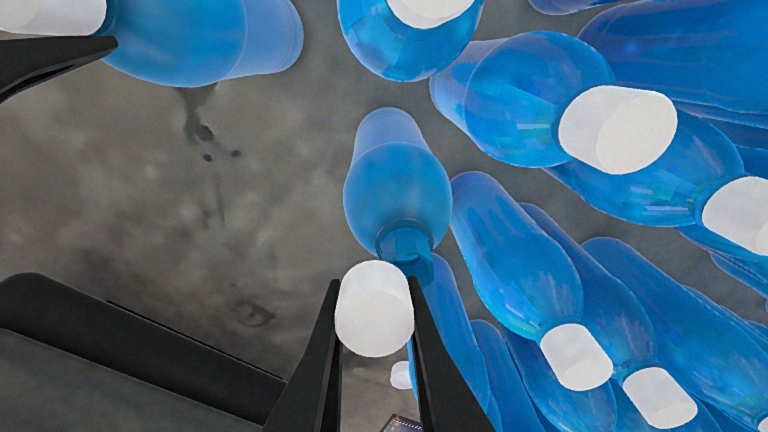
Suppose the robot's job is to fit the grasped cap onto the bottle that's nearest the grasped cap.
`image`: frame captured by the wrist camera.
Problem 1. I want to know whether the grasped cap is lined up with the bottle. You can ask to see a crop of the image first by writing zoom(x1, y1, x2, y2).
zoom(280, 170, 470, 360)
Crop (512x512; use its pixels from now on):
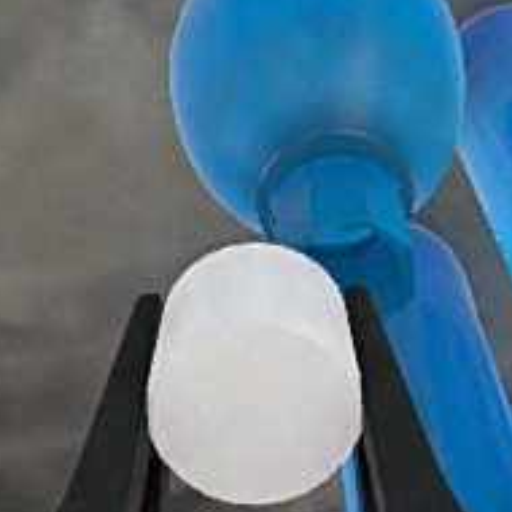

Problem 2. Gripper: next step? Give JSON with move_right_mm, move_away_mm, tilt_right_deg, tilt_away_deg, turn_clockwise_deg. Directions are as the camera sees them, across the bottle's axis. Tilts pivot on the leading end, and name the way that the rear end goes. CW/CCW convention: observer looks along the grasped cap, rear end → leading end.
{"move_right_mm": 16.2, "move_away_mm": -0.9, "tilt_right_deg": -1, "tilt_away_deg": 12, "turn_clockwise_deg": 0}

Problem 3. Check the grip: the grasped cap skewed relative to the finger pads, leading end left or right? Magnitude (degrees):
left, 1 degree
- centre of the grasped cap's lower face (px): (255, 328)
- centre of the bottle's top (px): (347, 280)
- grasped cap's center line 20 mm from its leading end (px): (255, 400)
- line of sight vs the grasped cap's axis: 30 degrees
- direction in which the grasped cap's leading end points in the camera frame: [-0.03, -0.27, 0.96]
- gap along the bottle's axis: 10 mm
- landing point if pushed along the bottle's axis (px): (255, 292)
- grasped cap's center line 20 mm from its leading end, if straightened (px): (255, 423)
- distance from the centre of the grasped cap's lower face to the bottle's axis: 16 mm
